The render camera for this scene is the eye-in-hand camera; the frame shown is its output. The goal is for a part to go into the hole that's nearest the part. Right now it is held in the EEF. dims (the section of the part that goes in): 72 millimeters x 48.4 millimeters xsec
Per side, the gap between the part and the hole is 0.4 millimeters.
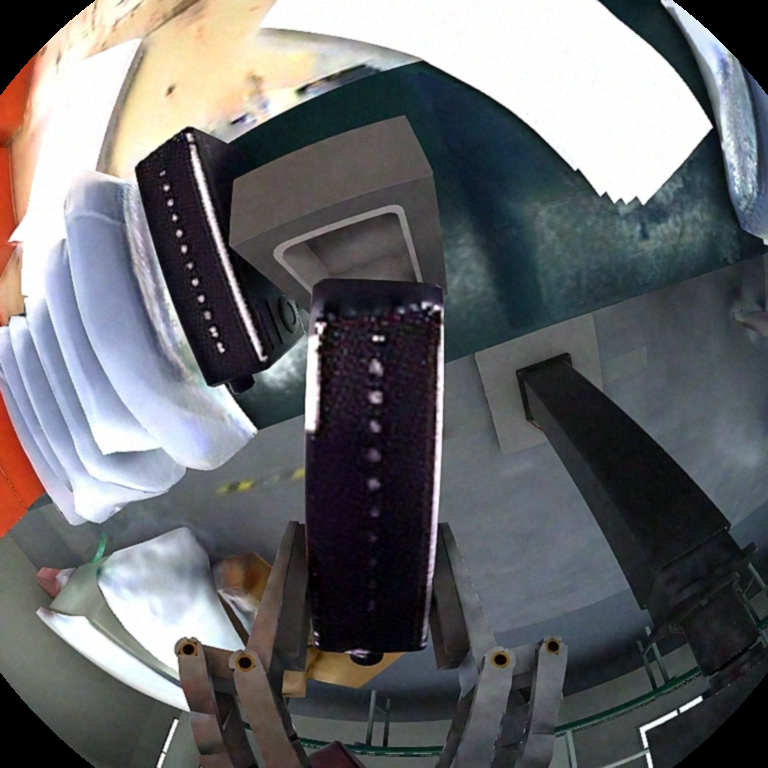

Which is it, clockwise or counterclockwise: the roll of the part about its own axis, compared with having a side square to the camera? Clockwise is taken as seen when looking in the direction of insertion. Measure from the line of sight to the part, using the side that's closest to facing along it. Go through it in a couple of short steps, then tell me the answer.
Across its leading end, its midline runs from (322, 305) to (425, 309)
Square to the camera, that would run from (322, 305) to (425, 308)
So it's rolled about 2° clockwise
So: Clockwise
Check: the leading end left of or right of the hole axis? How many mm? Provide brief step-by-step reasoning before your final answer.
Leading end at (374, 306), hole at (360, 273)
Gap along the axis ≈ 16.9 mm
Pushed straight in, it lands at (367, 275)
Its miss has a component of 6.2 px right
Scale that way ≈ 2.12 px/mm
Offset = 6.2 / 2.12 = 2.9 mm
So: 2.9 mm right
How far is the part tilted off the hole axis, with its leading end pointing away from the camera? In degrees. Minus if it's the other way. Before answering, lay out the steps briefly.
If it were straight, the part would be seen about 64° from end-on
It's seen about 73° from end-on
Its rear end leans 73 - 64 = 9° away from the camera, so its leading end points towards the camera
So: -9
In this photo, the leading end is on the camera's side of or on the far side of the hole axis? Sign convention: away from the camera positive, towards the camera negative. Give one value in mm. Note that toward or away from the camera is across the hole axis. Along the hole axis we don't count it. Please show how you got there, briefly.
Leading end at (374, 306), hole at (360, 273)
Gap along the axis ≈ 16.9 mm
Pushed straight in, it lands at (367, 275)
Its miss has a component of 3.1 px away from the camera
Scale that way ≈ 1.09 px/mm
Offset = 3.1 / 1.09 = 2.8 mm
So: 2.8
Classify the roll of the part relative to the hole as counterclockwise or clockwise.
Clockwise
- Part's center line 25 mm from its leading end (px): (372, 360)
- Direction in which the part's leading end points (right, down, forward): [0.03, -1.00, 0.06]
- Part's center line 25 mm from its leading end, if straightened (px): (385, 357)
